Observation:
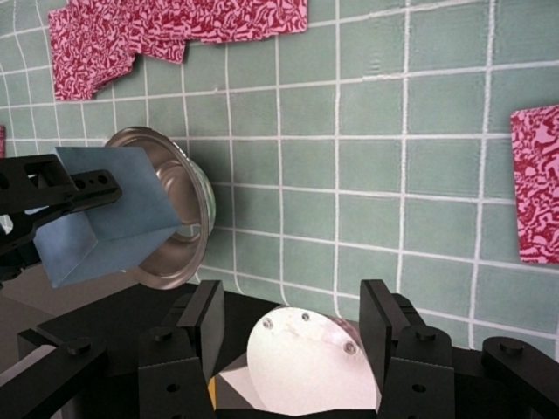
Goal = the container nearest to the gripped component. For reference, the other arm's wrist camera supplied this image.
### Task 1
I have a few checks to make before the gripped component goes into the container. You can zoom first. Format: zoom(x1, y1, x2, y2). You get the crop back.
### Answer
zoom(20, 30, 340, 350)
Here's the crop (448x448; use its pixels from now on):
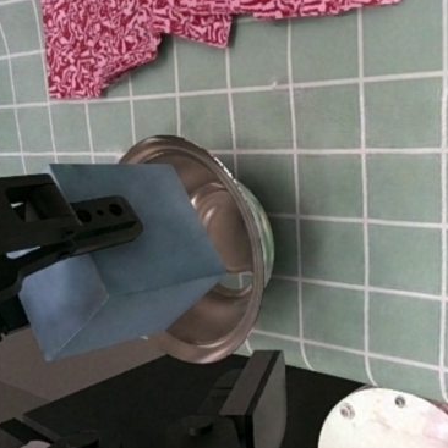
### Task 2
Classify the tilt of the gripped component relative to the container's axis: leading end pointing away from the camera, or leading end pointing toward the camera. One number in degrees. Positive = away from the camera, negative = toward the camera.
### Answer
-1
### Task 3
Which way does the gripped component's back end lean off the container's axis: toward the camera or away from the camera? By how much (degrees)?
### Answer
Away, 1°
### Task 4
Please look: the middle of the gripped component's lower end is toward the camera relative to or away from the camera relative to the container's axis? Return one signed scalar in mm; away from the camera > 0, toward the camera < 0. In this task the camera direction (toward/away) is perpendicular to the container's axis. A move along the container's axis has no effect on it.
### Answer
-8.1
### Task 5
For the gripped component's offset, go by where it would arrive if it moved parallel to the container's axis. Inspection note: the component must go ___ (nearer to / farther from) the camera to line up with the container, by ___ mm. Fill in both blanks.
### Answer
Farther from, 8.1 mm
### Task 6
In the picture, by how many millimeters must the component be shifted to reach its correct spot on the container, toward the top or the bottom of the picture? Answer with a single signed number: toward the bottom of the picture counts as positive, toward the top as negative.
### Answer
+2.7 mm
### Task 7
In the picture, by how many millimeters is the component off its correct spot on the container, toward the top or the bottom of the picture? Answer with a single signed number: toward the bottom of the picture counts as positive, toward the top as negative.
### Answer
-2.7 mm
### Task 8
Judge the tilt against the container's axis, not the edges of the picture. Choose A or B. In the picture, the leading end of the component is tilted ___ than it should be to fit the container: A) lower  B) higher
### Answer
A
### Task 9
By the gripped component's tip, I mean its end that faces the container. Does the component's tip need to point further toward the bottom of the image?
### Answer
No
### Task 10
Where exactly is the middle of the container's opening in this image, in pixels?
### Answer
(175, 253)
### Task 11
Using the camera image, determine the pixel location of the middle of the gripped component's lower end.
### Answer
(167, 250)
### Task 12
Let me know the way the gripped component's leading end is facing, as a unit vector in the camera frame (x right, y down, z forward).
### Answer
[0.56, -0.11, 0.82]
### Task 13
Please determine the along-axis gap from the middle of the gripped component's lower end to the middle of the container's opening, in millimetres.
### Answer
11.4 mm
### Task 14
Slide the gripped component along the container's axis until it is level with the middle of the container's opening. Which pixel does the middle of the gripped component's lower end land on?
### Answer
(183, 246)
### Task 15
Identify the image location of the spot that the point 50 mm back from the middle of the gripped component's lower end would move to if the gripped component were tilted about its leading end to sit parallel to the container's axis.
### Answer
(87, 268)
